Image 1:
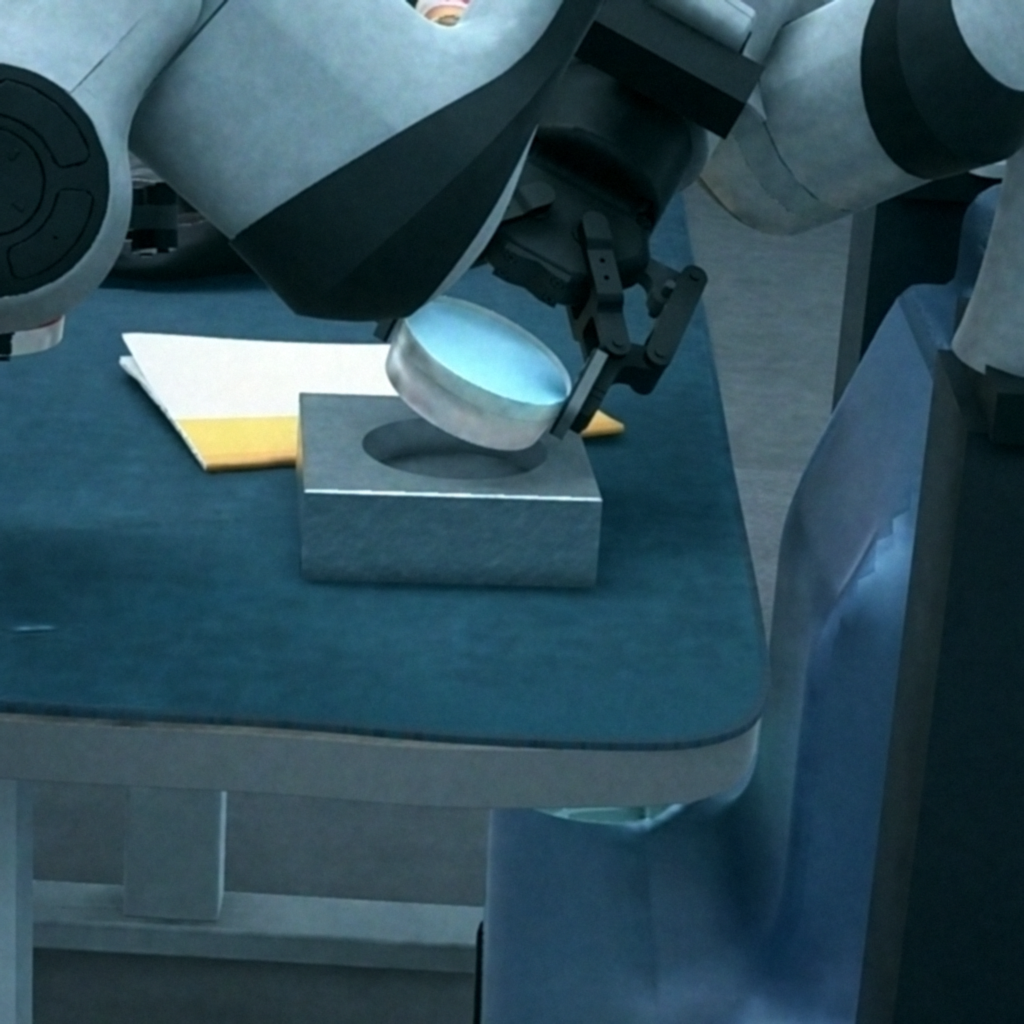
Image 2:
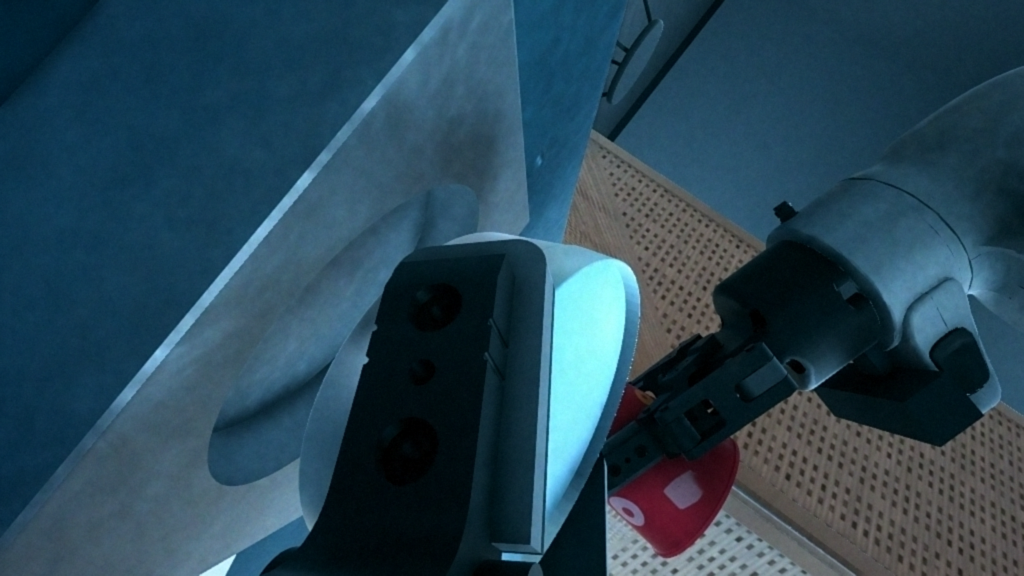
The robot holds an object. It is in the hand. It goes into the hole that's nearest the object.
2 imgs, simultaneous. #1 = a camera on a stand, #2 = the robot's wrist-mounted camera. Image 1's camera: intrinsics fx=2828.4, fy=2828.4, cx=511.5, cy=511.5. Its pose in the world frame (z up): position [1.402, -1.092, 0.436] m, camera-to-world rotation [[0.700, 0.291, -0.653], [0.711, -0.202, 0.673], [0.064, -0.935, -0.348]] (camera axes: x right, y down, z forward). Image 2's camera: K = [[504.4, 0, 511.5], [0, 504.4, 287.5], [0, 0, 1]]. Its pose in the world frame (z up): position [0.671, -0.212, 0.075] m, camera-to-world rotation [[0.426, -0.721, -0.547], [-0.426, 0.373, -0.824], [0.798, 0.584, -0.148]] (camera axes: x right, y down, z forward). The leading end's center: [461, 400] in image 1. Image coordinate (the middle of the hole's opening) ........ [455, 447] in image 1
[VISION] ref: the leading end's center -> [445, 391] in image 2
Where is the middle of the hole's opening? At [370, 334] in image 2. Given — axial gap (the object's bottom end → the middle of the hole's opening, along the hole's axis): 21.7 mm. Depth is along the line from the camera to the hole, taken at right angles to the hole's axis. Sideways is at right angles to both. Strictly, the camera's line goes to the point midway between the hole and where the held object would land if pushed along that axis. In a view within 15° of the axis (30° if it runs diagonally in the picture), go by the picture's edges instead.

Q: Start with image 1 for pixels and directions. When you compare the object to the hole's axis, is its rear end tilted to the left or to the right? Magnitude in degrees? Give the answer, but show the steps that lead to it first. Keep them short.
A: Leading end at [461, 400]
20 mm back along its center line: [481, 361]
If it were straight, that would be at [464, 355]
The difference has a component of 18.2 px to the right
At about 2.37 px/mm, that's 18.2 / 2.37 = 7.7 mm
Its rear end leans asin(7.7 / 20) = 23° that way, so its leading end points to the left
=> 23° right

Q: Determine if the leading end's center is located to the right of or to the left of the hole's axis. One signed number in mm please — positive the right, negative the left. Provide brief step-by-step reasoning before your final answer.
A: Leading end at [461, 400], hole at [455, 447]
Gap along the axis ≈ 21.7 mm
Pushed straight in, it lands at [458, 448]
Its miss has a component of 3.3 px to the right
Scale that way ≈ 2.34 px/mm
Offset = 3.3 / 2.34 = 1.4 mm
=> 1.4

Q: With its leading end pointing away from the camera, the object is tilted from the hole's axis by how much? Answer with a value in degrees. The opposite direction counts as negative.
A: 8
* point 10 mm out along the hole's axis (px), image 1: [456, 425]
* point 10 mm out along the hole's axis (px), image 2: [404, 361]
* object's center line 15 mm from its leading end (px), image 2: [500, 423]
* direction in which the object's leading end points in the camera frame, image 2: [-0.81, -0.34, 0.48]
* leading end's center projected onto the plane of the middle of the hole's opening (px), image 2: [370, 331]
